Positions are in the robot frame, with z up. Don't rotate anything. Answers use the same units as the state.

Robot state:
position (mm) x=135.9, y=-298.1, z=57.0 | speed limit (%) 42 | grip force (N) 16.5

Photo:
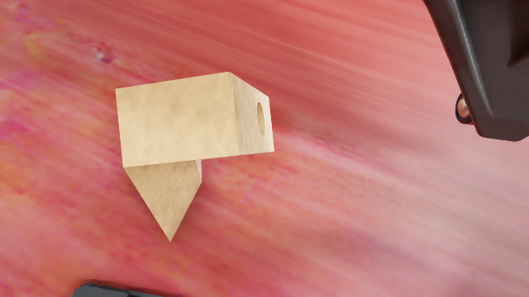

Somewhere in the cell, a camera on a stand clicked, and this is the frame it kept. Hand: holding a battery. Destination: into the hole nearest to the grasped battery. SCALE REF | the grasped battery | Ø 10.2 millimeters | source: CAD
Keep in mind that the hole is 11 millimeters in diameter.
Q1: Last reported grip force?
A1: 16.5 N

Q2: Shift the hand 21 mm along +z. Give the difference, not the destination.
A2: x=0.0, y=0.0, z=21.0
